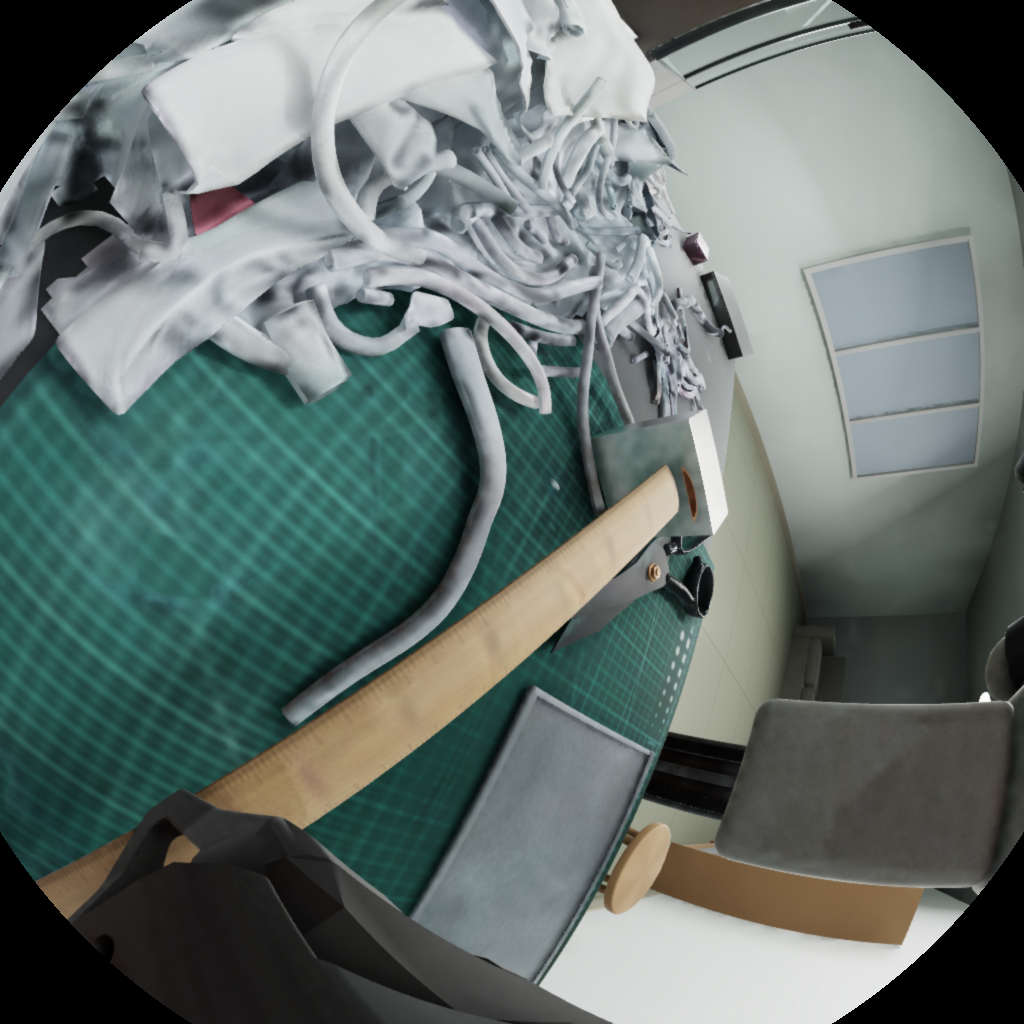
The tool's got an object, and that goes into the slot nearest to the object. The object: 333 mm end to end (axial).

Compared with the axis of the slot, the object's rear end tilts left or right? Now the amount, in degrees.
left, 2 deg

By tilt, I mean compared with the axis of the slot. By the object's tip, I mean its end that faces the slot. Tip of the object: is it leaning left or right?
Right.

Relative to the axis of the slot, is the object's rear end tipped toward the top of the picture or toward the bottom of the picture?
down

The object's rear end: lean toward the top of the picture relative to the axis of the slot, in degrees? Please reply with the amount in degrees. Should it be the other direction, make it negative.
-3

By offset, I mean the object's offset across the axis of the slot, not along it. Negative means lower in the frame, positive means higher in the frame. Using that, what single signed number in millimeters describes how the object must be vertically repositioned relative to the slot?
-9 mm

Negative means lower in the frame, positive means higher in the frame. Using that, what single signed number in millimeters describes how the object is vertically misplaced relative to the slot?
+9 mm

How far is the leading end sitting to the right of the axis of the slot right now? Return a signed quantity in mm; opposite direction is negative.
-5

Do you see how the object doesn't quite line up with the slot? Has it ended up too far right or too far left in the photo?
It's ended up too far left.
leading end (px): (673, 488)
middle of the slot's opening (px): (691, 494)
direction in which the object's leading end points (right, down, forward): [0.68, -0.41, 0.60]
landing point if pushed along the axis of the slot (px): (685, 477)
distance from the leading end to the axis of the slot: 10 mm
